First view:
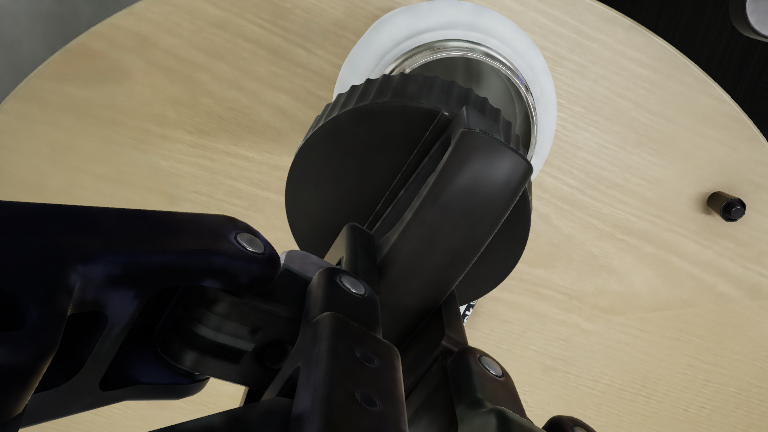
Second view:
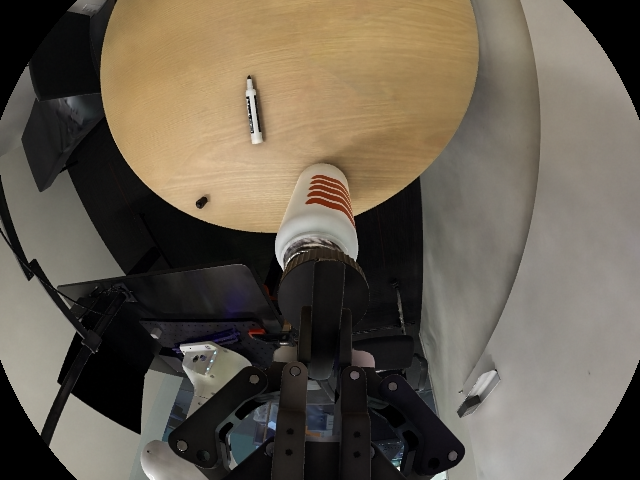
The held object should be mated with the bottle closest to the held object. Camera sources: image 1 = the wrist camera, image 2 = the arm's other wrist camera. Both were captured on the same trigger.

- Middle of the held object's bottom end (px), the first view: x=413, y=182
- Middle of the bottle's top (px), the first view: x=453, y=136
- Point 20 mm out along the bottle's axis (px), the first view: x=460, y=148
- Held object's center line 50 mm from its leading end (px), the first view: x=386, y=285
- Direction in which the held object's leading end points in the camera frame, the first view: [0.17, -0.53, 0.83]
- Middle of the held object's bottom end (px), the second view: x=323, y=288
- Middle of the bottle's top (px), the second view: x=313, y=274
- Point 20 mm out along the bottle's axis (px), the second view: x=312, y=289
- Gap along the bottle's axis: 32.3 mm
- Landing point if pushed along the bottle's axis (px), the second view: x=324, y=263
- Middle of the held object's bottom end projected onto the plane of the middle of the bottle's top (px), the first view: x=408, y=158
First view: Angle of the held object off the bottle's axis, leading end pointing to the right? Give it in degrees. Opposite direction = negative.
10
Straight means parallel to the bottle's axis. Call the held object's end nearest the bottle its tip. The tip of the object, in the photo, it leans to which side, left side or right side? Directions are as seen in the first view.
right
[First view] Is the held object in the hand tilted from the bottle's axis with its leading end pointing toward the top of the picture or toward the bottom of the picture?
Up
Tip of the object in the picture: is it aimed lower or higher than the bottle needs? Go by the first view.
higher
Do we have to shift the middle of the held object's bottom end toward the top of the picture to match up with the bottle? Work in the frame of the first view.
Yes
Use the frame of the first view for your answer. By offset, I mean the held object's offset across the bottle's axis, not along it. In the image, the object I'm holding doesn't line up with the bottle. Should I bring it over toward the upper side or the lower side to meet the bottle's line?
upper
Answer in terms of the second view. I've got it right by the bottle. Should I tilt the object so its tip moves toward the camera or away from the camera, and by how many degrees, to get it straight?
Tip toward the camera, 17°
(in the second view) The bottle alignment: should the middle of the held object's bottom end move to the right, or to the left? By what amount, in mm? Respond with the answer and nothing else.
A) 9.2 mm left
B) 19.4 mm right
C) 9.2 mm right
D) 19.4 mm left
A
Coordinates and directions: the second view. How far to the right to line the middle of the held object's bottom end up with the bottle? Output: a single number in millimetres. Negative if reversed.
-9.2
